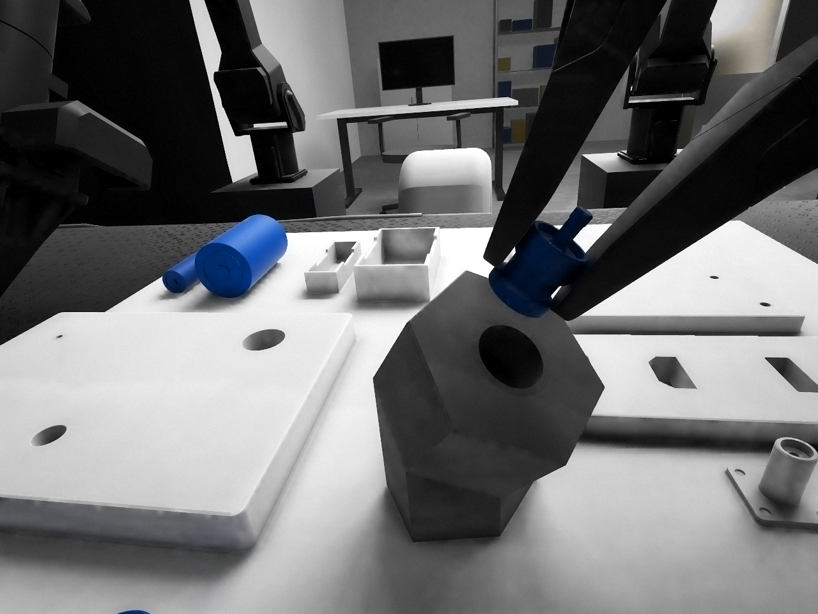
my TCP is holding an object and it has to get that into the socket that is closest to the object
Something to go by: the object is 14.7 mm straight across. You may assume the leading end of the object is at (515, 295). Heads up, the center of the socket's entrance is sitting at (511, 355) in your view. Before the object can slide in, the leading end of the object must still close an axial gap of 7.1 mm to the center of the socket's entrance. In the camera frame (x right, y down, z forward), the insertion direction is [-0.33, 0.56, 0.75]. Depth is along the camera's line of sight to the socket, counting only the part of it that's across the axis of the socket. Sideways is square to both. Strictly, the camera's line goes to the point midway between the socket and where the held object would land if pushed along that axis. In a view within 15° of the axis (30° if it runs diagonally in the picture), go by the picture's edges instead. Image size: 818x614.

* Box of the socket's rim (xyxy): [478, 324, 543, 388]
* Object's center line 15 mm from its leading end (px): (560, 241)
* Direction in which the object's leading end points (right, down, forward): [-0.47, 0.70, 0.54]
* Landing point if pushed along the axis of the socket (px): (499, 313)
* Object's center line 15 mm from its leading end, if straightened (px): (555, 249)

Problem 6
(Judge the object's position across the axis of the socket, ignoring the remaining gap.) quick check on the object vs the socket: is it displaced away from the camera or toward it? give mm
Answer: away from the camera, 7.3 mm

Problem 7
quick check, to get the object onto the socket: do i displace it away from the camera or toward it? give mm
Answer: toward the camera, 7.3 mm

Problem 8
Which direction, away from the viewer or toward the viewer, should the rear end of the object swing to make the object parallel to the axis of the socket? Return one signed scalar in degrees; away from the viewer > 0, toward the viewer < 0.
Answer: -16.6

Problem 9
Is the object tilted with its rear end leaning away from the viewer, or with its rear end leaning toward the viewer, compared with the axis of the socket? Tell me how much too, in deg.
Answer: 16.6° away
